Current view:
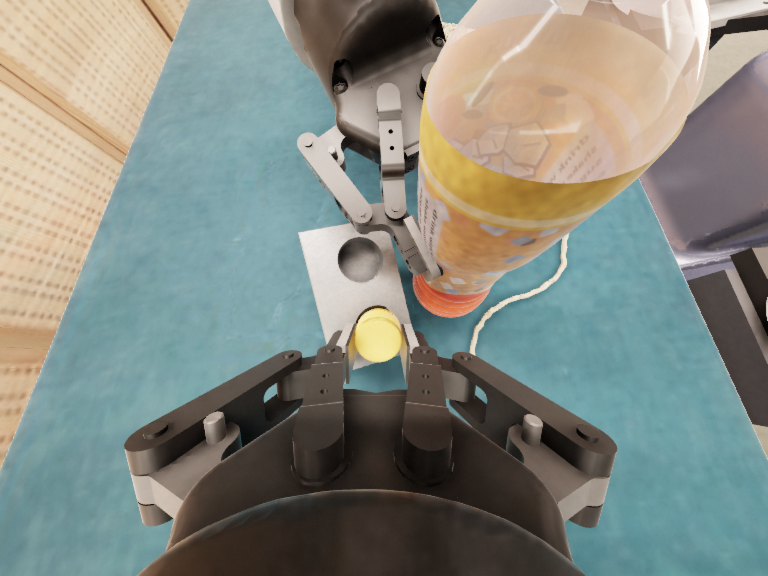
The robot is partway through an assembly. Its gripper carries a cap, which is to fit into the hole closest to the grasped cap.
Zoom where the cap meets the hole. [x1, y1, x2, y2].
[320, 280, 420, 380]
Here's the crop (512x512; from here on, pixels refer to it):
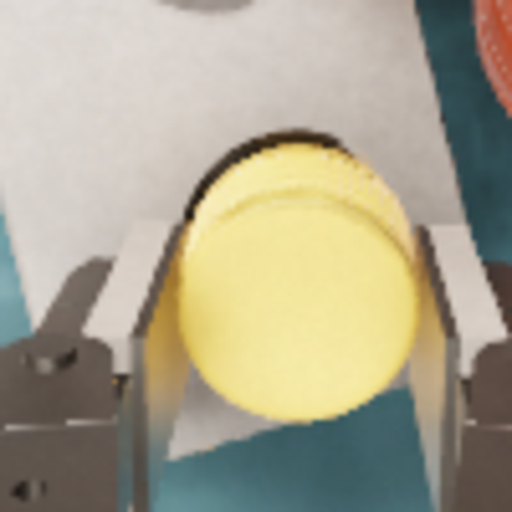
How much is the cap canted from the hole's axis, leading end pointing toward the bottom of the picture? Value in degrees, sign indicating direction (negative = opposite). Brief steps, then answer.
Leading end at (300, 253)
20 mm back along its center line: (299, 310)
If it were straight, that would be at (332, 279)
The difference has a component of 31.3 px toward the bottom of the picture
At about 8.32 px/mm, that's 31.3 / 8.32 = 3.8 mm
Its tail end leans asin(3.8 / 20) = 11° that way, so its leading end points toward the top of the picture
=> -11
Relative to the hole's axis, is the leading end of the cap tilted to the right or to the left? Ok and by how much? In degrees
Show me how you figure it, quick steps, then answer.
Leading end at (300, 253)
20 mm back along its center line: (299, 310)
If it were straight, that would be at (332, 279)
The difference has a component of 32.5 px to the left
At about 8.11 px/mm, that's 32.5 / 8.11 = 4.0 mm
Its tail end leans asin(4.0 / 20) = 12° that way, so its leading end points to the right
=> 12 deg right
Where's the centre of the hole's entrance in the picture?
(294, 245)
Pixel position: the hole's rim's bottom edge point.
(294, 361)
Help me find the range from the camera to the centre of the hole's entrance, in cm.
17.3 cm
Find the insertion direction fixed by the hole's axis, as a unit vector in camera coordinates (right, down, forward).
[-0.22, 0.02, 0.98]
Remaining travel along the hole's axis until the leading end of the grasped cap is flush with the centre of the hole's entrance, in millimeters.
Hard to tell from nearly end-on: probably 5 to 23 mm. A look from the side would help.
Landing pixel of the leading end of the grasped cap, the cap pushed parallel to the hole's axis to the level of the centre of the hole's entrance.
(290, 245)
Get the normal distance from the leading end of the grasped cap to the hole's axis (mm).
0.7
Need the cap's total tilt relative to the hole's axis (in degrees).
16
